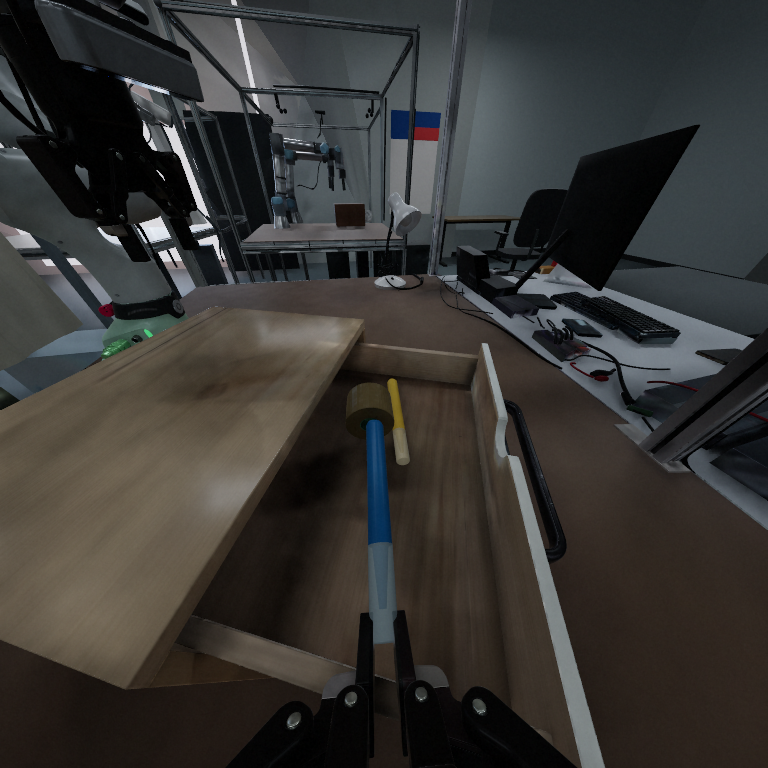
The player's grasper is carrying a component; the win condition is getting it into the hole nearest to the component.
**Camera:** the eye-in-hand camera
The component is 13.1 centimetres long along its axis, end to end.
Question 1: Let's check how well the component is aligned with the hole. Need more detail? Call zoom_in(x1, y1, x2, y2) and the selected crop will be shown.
zoom_in(310, 370, 430, 490)
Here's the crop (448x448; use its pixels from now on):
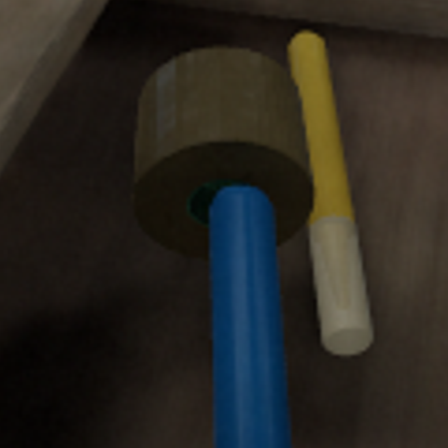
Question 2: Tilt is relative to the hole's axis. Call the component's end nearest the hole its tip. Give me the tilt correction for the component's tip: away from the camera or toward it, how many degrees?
Away from the camera, 5°
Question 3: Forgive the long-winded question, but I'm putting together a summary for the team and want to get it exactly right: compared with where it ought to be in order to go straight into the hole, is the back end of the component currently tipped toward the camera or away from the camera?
Away
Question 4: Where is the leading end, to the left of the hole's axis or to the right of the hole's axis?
right
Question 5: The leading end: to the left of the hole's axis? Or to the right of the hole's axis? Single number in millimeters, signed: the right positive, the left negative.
3.9
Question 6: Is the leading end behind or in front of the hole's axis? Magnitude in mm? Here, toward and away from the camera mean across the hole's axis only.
in front, 12.2 mm
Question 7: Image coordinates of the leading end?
(240, 199)
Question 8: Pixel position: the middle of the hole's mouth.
(224, 204)
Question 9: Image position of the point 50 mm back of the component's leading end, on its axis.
(249, 405)
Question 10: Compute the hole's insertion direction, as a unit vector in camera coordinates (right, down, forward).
[-0.08, -0.63, 0.77]
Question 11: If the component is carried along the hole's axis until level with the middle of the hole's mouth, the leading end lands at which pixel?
(238, 170)
